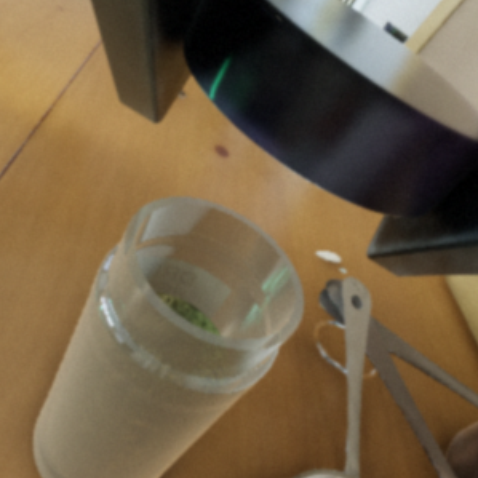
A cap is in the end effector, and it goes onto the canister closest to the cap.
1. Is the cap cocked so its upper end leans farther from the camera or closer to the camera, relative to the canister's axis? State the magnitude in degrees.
1° closer
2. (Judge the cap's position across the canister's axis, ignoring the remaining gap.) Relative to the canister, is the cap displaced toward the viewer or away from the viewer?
Away from the viewer
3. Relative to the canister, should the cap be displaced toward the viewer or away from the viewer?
Toward the viewer
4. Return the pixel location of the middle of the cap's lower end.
(317,115)
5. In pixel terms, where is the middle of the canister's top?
(221,264)
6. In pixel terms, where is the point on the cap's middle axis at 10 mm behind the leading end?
(358,54)
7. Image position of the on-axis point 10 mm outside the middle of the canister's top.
(245,229)
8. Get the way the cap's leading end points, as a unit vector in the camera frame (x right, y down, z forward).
[-0.47, 0.64, 0.61]
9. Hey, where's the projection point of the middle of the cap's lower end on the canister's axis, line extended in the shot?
(318,120)
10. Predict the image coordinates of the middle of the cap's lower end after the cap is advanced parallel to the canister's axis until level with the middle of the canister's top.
(222,257)
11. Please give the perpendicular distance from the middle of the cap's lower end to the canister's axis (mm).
1.9
